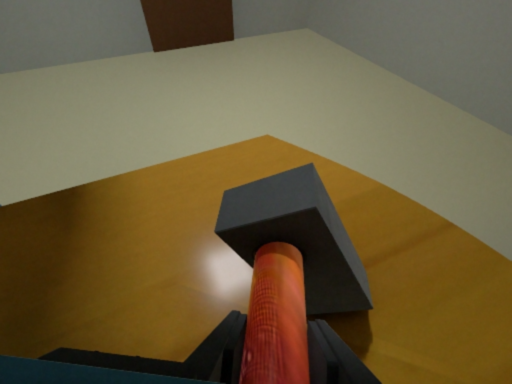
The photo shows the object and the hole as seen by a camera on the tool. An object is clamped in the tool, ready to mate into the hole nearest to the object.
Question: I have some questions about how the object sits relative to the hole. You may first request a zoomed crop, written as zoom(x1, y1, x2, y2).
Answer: zoom(170, 174, 380, 384)
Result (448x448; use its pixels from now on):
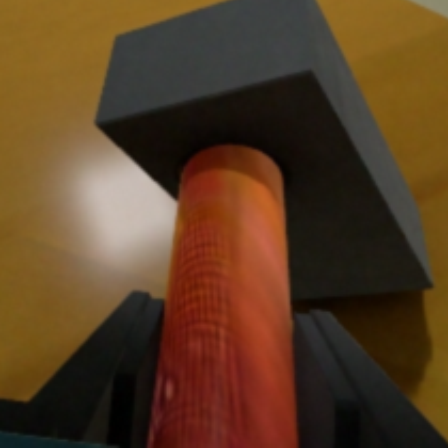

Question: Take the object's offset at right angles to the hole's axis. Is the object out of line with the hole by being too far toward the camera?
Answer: Yes

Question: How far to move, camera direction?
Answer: 4.3 mm away from the camera.

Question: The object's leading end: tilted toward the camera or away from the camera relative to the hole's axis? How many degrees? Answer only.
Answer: Away, 13°
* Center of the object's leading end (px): (231, 179)
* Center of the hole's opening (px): (232, 176)
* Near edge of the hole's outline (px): (233, 147)
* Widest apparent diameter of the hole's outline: 109 px
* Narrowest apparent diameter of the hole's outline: 55 px
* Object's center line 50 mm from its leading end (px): (226, 387)
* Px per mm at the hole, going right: 3.8
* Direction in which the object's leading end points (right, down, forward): [0.09, -0.56, 0.82]
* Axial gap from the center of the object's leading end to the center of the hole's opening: 3.4 mm
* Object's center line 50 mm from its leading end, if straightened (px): (222, 406)
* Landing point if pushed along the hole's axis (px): (232, 168)
